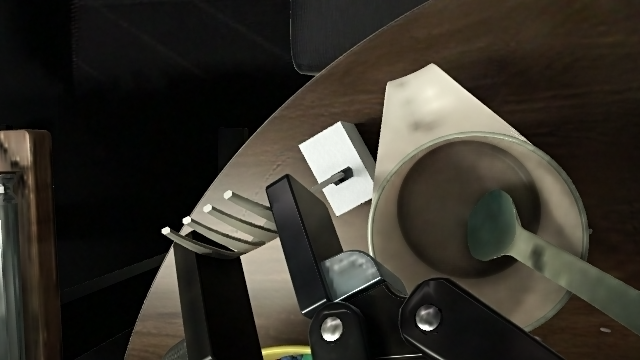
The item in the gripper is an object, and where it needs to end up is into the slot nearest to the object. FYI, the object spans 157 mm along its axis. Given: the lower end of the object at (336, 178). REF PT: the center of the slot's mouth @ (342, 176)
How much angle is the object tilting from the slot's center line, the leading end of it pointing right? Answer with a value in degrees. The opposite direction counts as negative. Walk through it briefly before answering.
Leading end at (336, 178)
50 mm back along its center line: (315, 190)
If it were straight, that would be at (311, 184)
The difference has a component of 4.5 px right
At about 2.3 px/mm, that's 4.5 / 2.3 = 2.0 mm
Its back end leans asin(2.0 / 50) = 2° that way, so its leading end points left
So: -2
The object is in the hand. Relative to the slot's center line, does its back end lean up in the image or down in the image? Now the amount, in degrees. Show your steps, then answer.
Leading end at (336, 178)
50 mm back along its center line: (315, 190)
If it were straight, that would be at (311, 184)
The difference has a component of 6.0 px down in the image
At about 2.37 px/mm, that's 6.0 / 2.37 = 2.5 mm
Its back end leans asin(2.5 / 50) = 3° that way, so its leading end points up in the image
So: Down, 3 deg
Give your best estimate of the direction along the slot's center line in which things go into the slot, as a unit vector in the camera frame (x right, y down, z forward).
[0.24, -0.06, 0.97]
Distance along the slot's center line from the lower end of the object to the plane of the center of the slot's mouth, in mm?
Unclear when looking along the axis: probably 0 to 7 mm. A look from the side would help.
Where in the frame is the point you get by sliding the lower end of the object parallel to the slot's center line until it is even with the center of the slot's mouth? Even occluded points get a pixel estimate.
(337, 177)
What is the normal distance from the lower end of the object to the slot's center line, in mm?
2.7 mm
